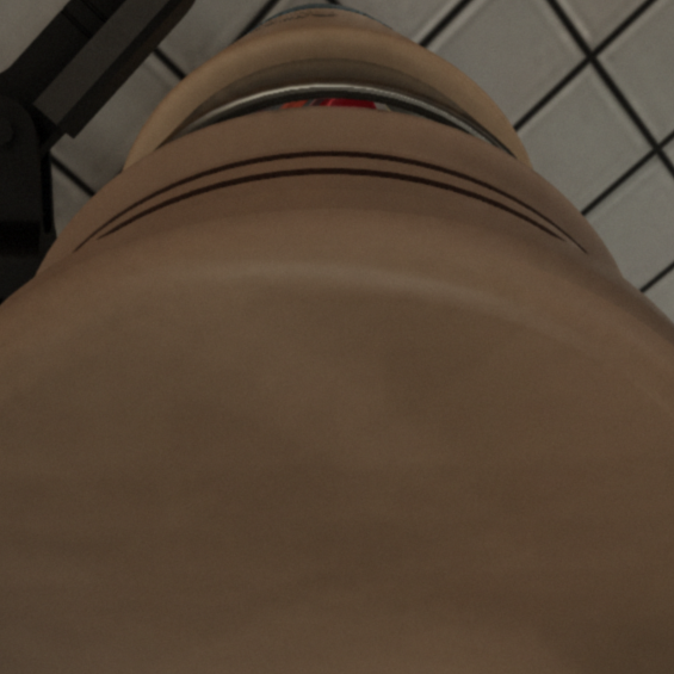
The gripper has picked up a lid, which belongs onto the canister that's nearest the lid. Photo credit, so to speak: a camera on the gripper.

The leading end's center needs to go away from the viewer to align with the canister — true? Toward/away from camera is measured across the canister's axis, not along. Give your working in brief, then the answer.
Leading end at (338, 423), canister at (338, 336)
Gap along the axis ≈ 12.9 mm
Pushed straight on, it lands at (335, 369)
Its miss has a component of 33.3 px away from the viewer
Scale that way ≈ 7.51 px/mm
Offset = 33.3 / 7.51 = 4.4 mm
Final answer: no

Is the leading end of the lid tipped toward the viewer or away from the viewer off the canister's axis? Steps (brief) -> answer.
If it were straight, the lid would be seen about 31° from end-on
It's seen about 34° from end-on
Its tail end leans 34 - 31 = 3° away from the viewer, so its leading end points toward the viewer
Final answer: toward

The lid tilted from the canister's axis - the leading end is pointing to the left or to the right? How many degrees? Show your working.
Leading end at (338, 423)
30 mm back along its center line: (340, 652)
If it were straight, that would be at (348, 633)
The difference has a component of 8.9 px to the left
At about 13.74 px/mm, that's 8.9 / 13.74 = 0.6 mm
Its tail end leans asin(0.6 / 30) = 1° that way, so its leading end points to the right
Final answer: right, 1°

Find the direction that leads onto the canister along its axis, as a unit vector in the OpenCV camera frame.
[-0.08, -0.49, 0.87]

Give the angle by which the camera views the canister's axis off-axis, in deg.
24°

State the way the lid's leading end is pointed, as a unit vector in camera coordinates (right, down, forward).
[-0.06, -0.54, 0.84]

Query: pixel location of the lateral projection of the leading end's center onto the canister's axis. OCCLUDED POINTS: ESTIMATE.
(341, 386)
